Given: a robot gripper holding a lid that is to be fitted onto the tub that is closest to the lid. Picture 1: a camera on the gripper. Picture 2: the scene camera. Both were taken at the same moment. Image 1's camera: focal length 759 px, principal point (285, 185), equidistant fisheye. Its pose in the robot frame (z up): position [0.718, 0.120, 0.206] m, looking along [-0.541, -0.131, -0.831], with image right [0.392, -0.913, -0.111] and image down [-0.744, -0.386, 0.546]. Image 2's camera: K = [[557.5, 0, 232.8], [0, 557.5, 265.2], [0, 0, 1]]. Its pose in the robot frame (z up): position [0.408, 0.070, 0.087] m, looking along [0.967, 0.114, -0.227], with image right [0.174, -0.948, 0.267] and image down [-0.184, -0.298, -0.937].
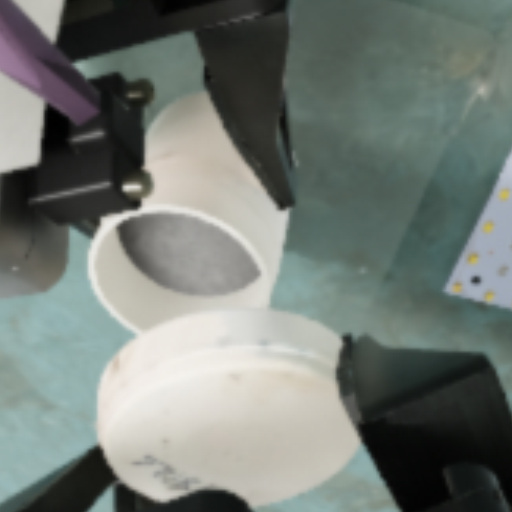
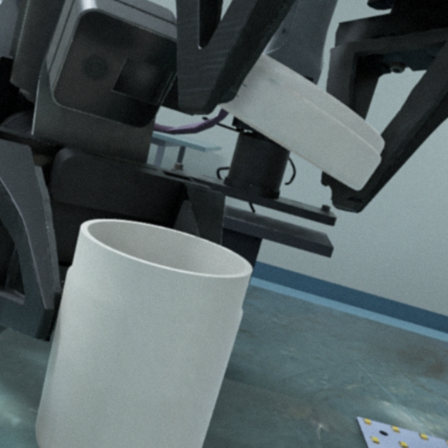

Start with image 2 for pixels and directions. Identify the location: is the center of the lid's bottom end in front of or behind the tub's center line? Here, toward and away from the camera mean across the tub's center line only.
Behind

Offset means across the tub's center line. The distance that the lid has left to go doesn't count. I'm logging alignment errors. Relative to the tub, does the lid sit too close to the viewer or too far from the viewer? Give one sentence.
It sits too far from the viewer.

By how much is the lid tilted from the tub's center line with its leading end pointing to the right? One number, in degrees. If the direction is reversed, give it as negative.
-16

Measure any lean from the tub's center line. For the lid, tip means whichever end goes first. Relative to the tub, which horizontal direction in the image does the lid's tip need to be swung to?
Right
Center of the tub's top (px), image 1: (177, 283)
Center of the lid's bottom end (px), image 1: (229, 394)
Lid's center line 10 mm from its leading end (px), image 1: (233, 428)
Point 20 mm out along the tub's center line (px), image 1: (160, 331)
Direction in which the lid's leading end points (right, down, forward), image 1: [-0.15, -0.60, 0.79]
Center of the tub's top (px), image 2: (168, 245)
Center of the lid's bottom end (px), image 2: (270, 136)
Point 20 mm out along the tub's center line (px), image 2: (185, 182)
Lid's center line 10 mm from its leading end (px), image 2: (288, 107)
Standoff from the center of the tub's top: 3.94 cm
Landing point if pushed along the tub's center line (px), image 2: (235, 260)
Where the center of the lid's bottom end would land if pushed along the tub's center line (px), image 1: (253, 288)
